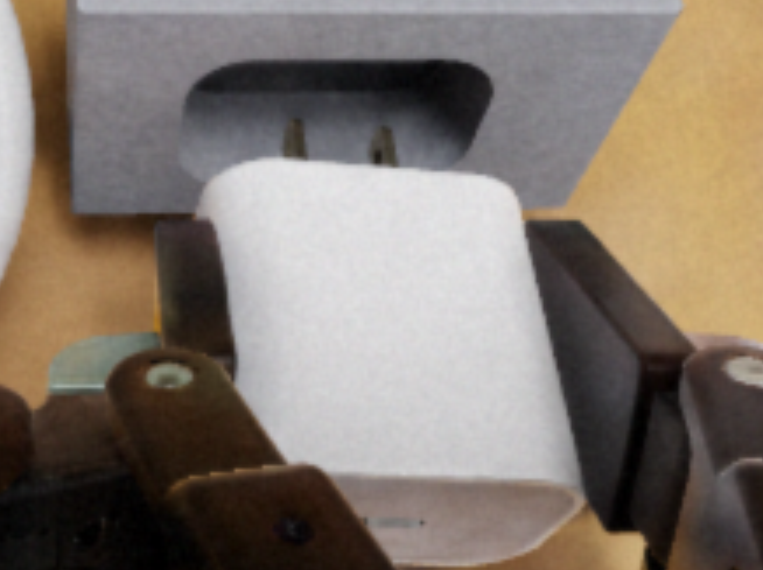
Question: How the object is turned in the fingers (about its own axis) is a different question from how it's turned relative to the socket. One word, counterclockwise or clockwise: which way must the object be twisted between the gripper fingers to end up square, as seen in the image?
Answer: counterclockwise
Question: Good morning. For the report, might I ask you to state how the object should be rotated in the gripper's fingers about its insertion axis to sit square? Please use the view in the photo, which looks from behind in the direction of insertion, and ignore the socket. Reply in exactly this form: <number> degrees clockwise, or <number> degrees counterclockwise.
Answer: 8 degrees counterclockwise
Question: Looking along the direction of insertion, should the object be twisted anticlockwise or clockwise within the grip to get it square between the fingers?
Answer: anticlockwise
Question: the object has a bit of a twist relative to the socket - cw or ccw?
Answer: cw
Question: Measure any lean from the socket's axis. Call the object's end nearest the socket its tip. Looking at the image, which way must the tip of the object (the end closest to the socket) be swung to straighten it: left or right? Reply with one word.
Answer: left
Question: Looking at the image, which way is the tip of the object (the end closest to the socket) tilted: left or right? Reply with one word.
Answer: right
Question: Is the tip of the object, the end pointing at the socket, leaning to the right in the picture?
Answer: Yes
